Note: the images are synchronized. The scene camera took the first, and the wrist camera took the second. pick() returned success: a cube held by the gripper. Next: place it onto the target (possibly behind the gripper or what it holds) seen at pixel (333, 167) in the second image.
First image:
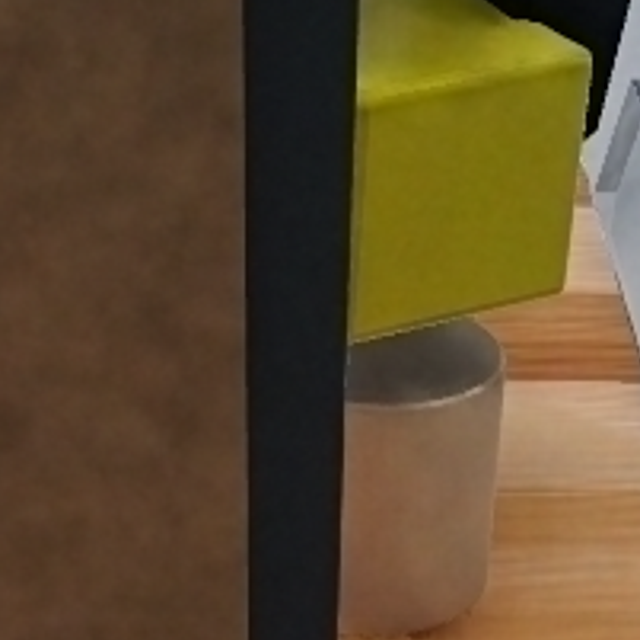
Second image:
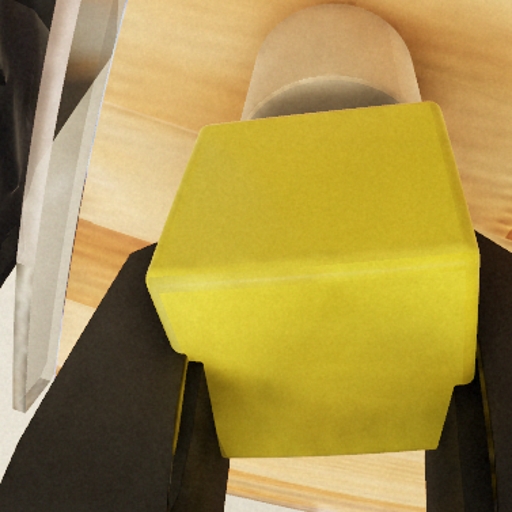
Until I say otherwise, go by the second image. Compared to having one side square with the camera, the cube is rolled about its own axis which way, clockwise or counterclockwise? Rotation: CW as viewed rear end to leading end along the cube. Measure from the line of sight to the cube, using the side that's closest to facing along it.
Counterclockwise

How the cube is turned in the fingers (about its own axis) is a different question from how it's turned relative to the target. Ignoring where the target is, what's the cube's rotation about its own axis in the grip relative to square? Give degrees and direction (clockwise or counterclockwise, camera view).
8° counterclockwise

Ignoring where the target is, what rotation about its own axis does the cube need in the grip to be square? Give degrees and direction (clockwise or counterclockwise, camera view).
8° clockwise

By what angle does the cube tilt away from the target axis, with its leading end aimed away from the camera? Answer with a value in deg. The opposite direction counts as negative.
1

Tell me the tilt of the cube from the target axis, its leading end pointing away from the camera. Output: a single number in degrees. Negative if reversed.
1

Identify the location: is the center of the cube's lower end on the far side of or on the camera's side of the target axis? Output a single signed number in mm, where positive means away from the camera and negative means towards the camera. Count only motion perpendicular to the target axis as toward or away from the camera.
0.0

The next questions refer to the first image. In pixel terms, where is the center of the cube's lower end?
(382, 271)

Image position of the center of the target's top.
(377, 348)

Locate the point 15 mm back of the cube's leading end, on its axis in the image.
(392, 146)

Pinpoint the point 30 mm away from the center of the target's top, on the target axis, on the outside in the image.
(393, 98)

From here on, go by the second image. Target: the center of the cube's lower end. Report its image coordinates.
(332, 208)

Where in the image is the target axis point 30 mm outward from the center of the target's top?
(330, 325)

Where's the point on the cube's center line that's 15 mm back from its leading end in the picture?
(330, 287)

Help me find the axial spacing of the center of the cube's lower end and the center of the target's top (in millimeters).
9.6

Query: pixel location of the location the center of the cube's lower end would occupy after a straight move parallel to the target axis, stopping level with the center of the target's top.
(333, 167)

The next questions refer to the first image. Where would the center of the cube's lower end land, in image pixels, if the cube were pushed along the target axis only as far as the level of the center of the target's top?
(377, 348)
